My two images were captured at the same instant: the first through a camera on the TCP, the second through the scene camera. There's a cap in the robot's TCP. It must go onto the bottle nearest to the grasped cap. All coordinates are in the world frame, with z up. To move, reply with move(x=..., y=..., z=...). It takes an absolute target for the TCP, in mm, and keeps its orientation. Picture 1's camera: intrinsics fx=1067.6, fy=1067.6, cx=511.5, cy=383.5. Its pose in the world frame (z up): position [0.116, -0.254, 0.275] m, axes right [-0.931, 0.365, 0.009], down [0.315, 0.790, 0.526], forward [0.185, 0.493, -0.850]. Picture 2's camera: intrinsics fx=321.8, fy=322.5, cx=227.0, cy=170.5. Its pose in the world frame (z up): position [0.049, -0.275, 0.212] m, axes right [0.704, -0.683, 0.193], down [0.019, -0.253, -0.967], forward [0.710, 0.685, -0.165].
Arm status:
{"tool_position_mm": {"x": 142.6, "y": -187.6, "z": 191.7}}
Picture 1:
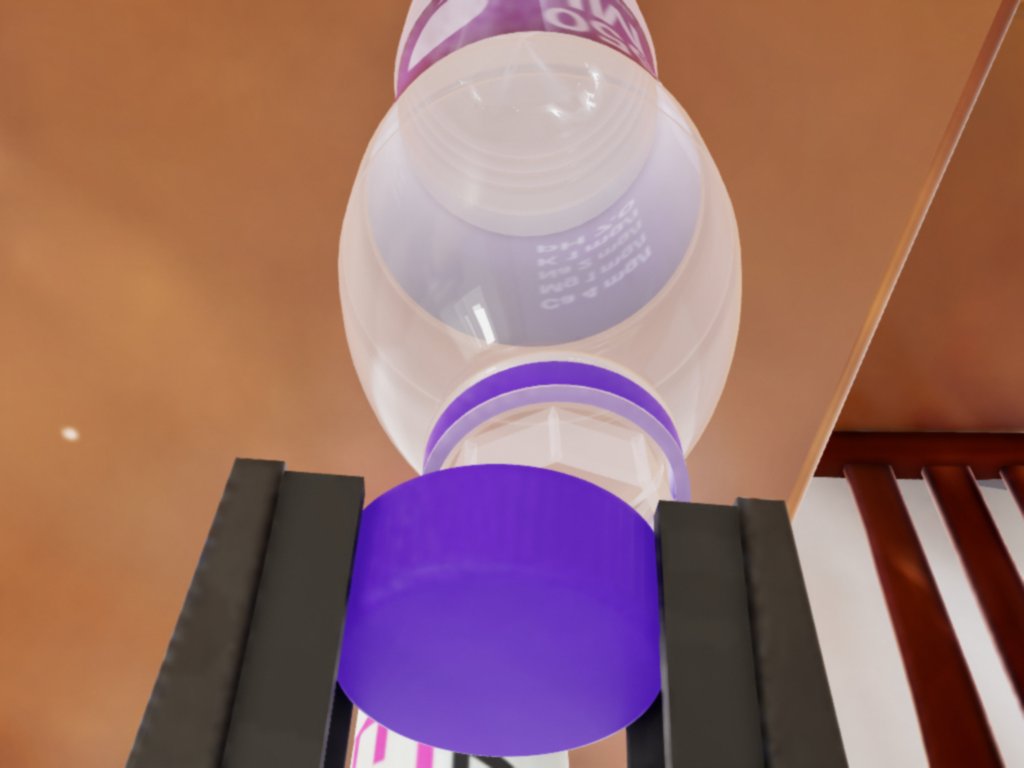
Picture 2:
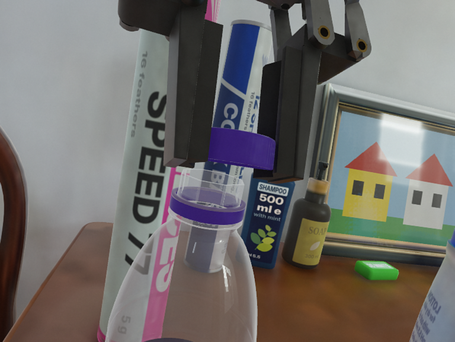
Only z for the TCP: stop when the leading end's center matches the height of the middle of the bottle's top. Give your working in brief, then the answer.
Now at {"x": 142.6, "y": -187.6, "z": 191.7}
Move by {"x": 0.0, "y": 0.0, "z": -6.9}
x: 142.6 + 0.0 = 142.6
y: -187.6 + 0.0 = -187.6
z: 191.7 - 6.9 = 184.8
=> move(x=142.6, y=-187.6, z=184.8)
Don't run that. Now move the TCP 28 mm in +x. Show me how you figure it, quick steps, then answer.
Now at {"x": 142.6, "y": -187.6, "z": 191.7}
Move by {"x": 28.0, "y": 0.0, "z": 0.0}
x: 142.6 + 28.0 = 170.6
y: -187.6 + 0.0 = -187.6
z: 191.7 + 0.0 = 191.7
=> move(x=170.6, y=-187.6, z=191.7)
